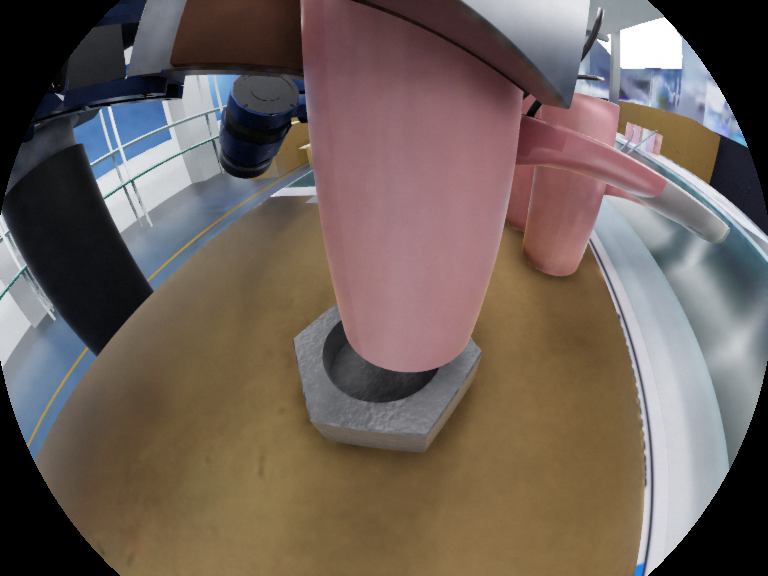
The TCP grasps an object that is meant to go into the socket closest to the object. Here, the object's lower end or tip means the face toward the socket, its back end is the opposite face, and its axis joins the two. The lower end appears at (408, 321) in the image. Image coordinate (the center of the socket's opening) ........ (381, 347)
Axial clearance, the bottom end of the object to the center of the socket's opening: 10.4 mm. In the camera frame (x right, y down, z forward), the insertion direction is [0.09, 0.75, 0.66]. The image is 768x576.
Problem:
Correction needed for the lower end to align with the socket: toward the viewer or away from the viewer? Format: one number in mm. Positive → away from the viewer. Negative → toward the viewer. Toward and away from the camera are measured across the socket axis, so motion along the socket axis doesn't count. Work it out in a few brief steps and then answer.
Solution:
Lower end at (408, 321), socket at (381, 347)
Gap along the axis ≈ 10.4 mm
Pushed straight in, it lands at (408, 343)
Its miss has a component of 1.1 px away from the viewer
Scale that way ≈ 2.58 px/mm
Offset = 1.1 / 2.58 = 0.4 mm
Final answer: -0.4
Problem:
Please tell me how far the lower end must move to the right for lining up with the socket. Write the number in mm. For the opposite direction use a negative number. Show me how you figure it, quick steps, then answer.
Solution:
Lower end at (408, 321), socket at (381, 347)
Gap along the axis ≈ 10.4 mm
Pushed straight in, it lands at (408, 343)
Its miss has a component of 27.4 px to the right
Scale that way ≈ 3.23 px/mm
Offset = 27.4 / 3.23 = 8.5 mm
Final answer: -8.5
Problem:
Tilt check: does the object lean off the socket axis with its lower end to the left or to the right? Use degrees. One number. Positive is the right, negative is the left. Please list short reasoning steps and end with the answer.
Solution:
Lower end at (408, 321)
50 mm back along its center line: (413, 128)
If it were straight, that would be at (396, 130)
The difference has a component of 18.5 px to the right
At about 5.43 px/mm, that's 18.5 / 5.43 = 3.4 mm
Its back end leans asin(3.4 / 50) = 4° that way, so its lower end points to the left
Final answer: -4
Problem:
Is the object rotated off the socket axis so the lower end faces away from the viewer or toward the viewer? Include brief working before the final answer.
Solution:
If it were straight, the object would be seen about 41° from end-on
It's seen about 44° from end-on
Its back end leans 44 - 41 = 3° away from the viewer, so its lower end points toward the viewer
Final answer: toward
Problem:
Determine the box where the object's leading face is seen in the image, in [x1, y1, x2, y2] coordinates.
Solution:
[344, 282, 471, 374]
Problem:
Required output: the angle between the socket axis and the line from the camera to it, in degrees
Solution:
36
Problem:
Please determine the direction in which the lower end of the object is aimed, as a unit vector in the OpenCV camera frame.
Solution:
[0.02, 0.78, 0.62]
